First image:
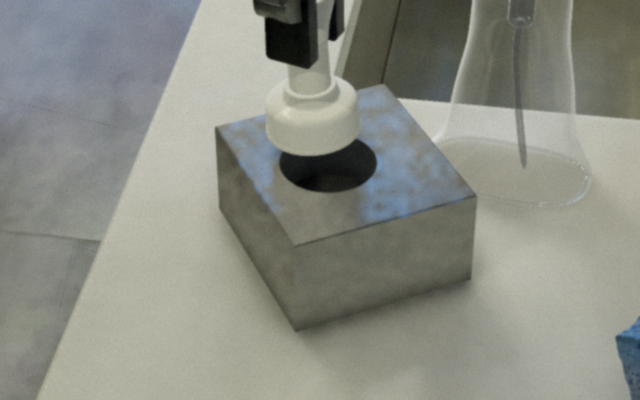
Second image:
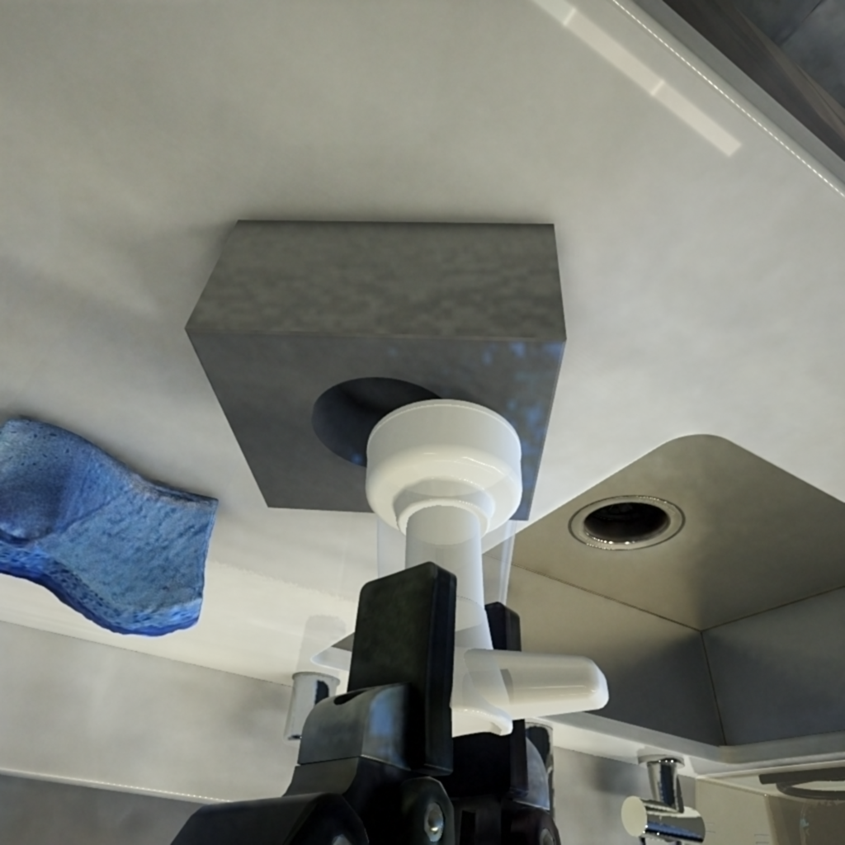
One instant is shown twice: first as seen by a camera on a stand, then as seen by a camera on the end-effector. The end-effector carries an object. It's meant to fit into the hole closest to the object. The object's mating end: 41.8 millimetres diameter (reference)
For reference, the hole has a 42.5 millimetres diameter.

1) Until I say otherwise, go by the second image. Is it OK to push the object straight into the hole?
No. Swing the object's rear end 2 degrees left and 3 degrees farther from the camera, pivoting on its leading end. Shift the object 16.8 mm left and 1.4 mm farther from the camera. Then guide it straight in.
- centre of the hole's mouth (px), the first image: [328, 162]
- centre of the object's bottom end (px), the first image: [313, 128]
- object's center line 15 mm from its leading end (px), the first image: [311, 99]
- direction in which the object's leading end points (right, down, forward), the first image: [0.07, 0.79, 0.61]
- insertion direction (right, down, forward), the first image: [0.00, 0.78, 0.63]
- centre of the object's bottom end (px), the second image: [443, 452]
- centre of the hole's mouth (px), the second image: [385, 428]
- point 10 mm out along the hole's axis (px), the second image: [381, 457]
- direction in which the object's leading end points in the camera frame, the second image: [0.03, -0.74, 0.67]
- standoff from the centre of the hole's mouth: 6.9 mm
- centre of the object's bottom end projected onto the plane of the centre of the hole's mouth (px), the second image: [444, 432]
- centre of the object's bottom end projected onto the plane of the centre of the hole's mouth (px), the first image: [313, 140]
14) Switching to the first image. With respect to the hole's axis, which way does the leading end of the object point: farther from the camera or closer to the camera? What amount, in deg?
1 degree closer
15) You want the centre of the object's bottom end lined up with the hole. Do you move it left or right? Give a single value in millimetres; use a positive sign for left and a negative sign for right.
-6.3
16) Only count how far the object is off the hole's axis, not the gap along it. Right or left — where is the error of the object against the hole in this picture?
Left
